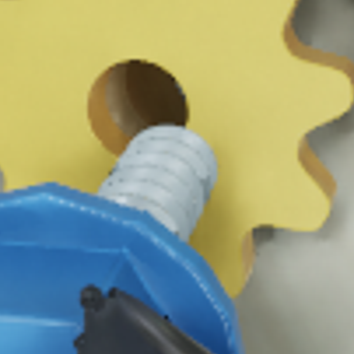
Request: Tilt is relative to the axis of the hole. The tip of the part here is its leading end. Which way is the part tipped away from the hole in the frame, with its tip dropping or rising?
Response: rising

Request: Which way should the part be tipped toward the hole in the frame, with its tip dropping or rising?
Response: dropping

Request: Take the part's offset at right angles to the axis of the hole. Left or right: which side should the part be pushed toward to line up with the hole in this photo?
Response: left

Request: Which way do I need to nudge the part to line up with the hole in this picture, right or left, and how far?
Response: Left, 6.2 mm

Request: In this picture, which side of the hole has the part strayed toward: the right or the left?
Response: It has strayed toward the right.

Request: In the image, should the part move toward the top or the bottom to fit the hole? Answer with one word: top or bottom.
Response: top

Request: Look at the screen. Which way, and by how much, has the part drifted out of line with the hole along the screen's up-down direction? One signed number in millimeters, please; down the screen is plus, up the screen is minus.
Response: +5.6 mm

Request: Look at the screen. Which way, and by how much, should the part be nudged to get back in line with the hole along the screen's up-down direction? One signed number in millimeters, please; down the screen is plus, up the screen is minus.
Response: -5.6 mm
